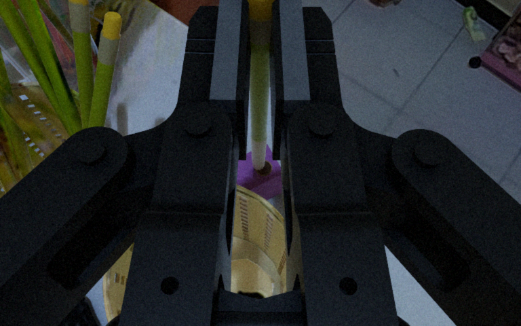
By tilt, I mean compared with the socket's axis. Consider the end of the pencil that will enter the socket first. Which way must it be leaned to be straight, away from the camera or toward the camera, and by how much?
Toward the camera, 10°
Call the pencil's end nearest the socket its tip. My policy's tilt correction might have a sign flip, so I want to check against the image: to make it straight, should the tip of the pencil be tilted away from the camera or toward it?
The tip should be tilted toward the camera.
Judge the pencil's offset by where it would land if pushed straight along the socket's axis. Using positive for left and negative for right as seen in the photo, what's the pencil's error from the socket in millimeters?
+3 mm
